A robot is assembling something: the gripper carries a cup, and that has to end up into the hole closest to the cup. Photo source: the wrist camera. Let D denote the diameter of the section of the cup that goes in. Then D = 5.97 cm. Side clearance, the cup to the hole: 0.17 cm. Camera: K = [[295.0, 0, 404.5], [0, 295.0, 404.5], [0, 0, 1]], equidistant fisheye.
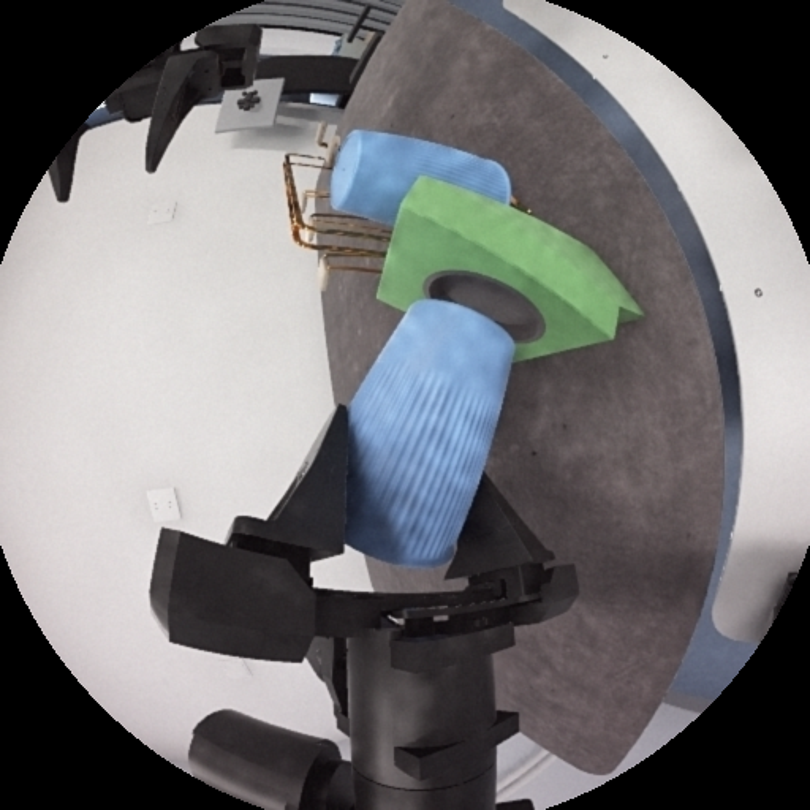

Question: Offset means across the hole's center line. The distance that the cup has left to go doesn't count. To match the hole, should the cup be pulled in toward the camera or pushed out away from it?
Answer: Pushed out

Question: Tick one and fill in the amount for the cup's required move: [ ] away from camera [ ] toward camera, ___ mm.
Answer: Away from camera, 4.2 mm

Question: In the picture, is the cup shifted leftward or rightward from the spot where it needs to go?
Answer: It's shifted leftward.

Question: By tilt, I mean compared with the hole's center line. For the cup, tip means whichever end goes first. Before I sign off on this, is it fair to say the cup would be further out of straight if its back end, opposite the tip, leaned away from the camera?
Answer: Yes
